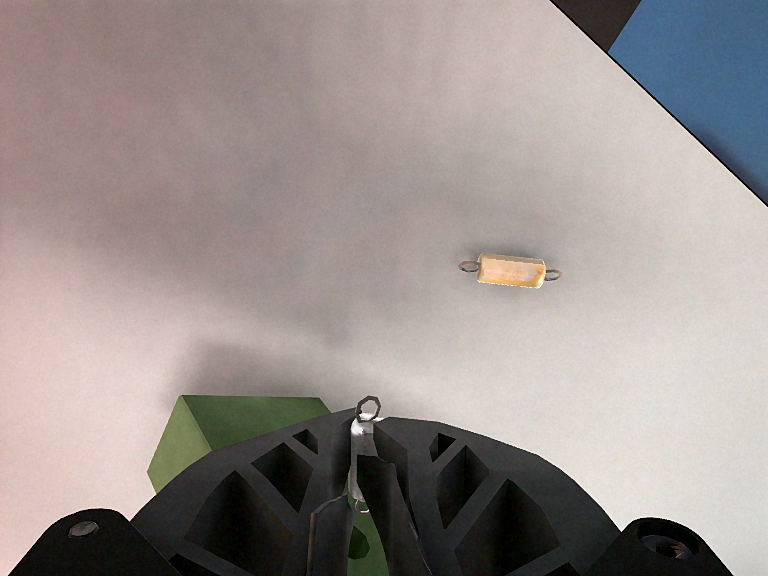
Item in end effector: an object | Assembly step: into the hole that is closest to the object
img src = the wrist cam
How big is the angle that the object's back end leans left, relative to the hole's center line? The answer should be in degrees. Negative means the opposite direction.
+24.3
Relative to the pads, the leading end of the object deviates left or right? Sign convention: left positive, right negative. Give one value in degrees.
-1.4
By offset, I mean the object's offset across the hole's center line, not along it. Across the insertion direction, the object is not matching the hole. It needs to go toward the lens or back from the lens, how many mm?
Toward the lens, 4 mm.
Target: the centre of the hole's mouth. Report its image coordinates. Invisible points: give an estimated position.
(347, 539)
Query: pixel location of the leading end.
(367, 515)
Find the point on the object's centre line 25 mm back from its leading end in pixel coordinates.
(368, 402)
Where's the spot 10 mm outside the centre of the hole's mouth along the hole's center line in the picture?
(369, 500)
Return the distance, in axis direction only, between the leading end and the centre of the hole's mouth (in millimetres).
4 mm
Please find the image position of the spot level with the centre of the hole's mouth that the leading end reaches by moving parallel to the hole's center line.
(358, 530)
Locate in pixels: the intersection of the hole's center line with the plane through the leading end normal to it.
(356, 524)
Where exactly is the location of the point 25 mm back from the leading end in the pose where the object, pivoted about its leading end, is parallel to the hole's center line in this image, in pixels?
(423, 415)
